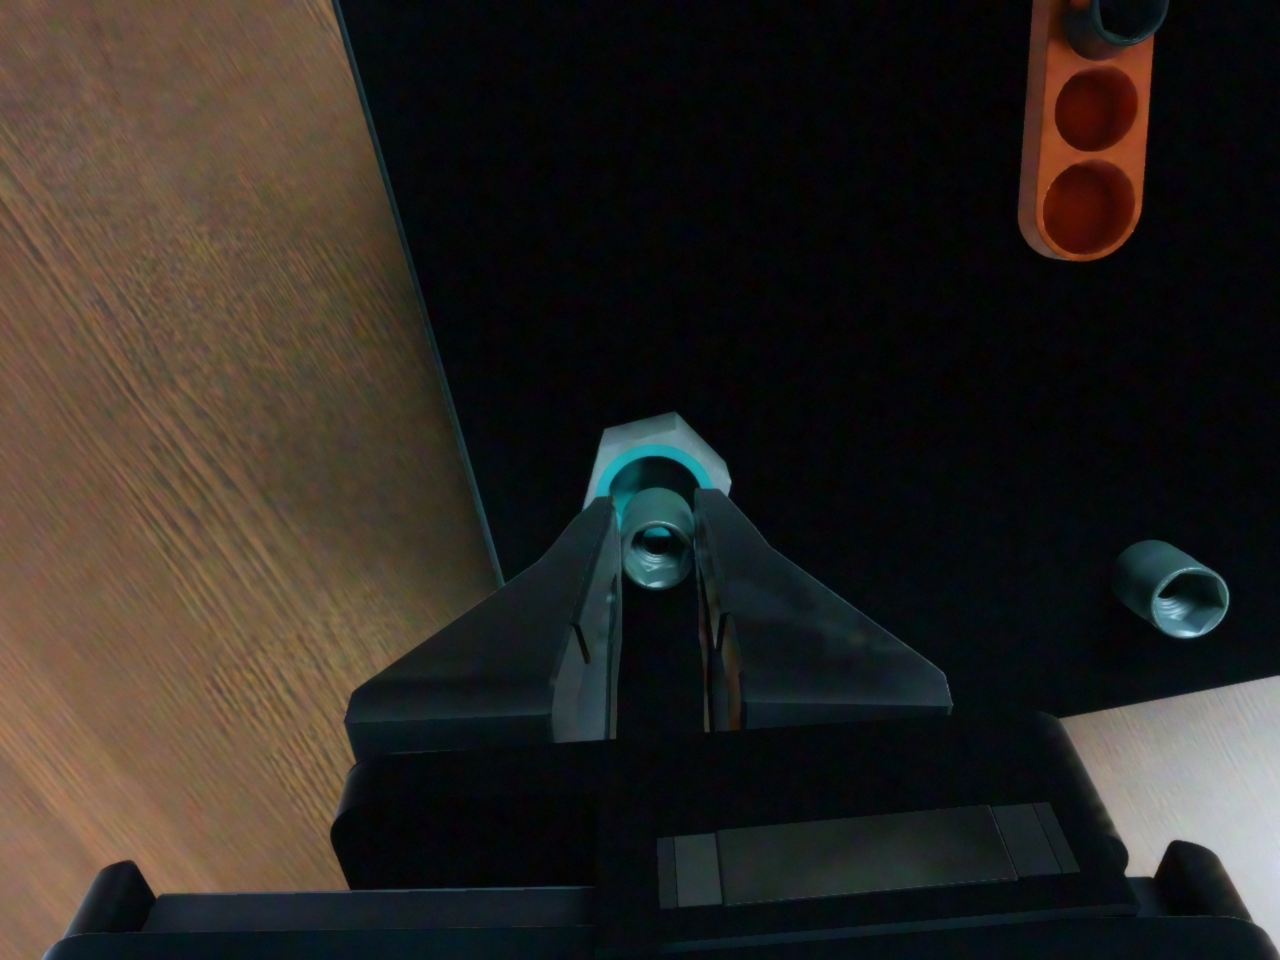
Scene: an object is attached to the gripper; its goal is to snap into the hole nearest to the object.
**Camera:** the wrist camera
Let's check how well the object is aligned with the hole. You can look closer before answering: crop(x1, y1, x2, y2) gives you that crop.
crop(560, 380, 810, 630)
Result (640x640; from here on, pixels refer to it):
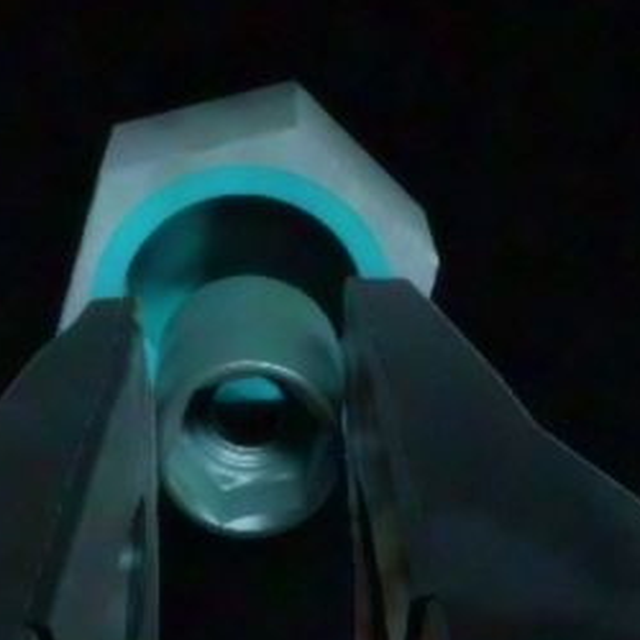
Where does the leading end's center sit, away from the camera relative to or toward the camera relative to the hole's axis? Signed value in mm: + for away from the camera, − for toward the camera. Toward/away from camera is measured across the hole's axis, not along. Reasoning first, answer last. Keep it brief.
Leading end at (248, 360), hole at (242, 315)
Gap along the axis ≈ 1.4 mm
Pushed straight in, it lands at (248, 355)
Its miss has a component of 40.2 px away from the camera
Scale that way ≈ 12.42 px/mm
Offset = 40.2 / 12.42 = 3.2 mm
=> 3.2
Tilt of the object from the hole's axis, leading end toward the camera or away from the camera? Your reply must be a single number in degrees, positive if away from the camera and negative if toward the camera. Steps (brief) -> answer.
If it were straight, the object would be seen about 17° from end-on
It's seen about 20° from end-on
Its rear end leans 20 - 17 = 3° away from the camera, so its leading end points toward the camera
=> -3
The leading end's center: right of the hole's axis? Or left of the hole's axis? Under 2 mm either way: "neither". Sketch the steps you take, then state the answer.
Leading end at (248, 360), hole at (242, 315)
Gap along the axis ≈ 1.4 mm
Pushed straight in, it lands at (248, 355)
Its miss has a component of 6.4 px right
Scale that way ≈ 12.94 px/mm
Offset = 6.4 / 12.94 = 0.5 mm
=> neither
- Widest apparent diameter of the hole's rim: 249 px
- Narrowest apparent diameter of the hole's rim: 238 px
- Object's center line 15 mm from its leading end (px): (248, 431)
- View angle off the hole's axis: 16°
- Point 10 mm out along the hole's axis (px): (241, 352)
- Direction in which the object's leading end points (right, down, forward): [0.02, -0.29, 0.96]
